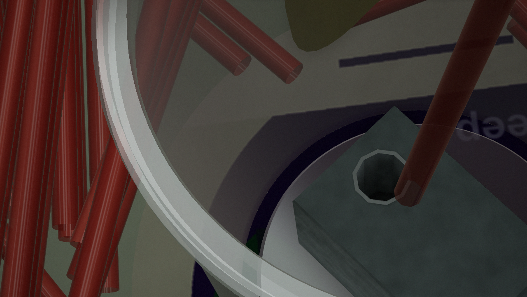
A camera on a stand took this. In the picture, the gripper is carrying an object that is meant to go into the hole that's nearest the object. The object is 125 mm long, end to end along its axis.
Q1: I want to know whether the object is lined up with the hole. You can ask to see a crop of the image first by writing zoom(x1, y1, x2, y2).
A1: zoom(320, 90, 510, 280)
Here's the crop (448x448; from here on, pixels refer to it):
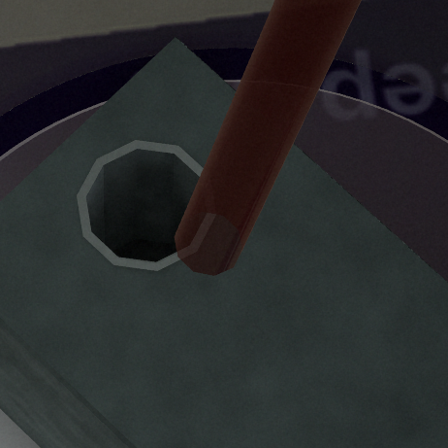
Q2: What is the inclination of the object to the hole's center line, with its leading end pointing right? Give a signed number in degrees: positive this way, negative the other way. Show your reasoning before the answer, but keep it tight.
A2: Leading end at (208, 243)
30 mm back along its center line: (278, 88)
If it were straight, that would be at (217, 105)
The difference has a component of 60.4 px right
At about 13.83 px/mm, that's 60.4 / 13.83 = 4.4 mm
Its top leans asin(4.4 / 30) = 8° that way, so its leading end points left
Answer: -8
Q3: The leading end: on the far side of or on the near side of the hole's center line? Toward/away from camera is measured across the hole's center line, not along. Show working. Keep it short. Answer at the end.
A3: Leading end at (208, 243), hole at (146, 205)
Gap along the axis ≈ 1.8 mm
Pushed straight in, it lands at (207, 251)
Its miss has a component of 43.5 px to the near side
Scale that way ≈ 11.62 px/mm
Offset = 43.5 / 11.62 = 3.7 mm
Answer: near side
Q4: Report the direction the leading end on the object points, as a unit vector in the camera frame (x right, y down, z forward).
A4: [-0.08, 0.40, 0.91]
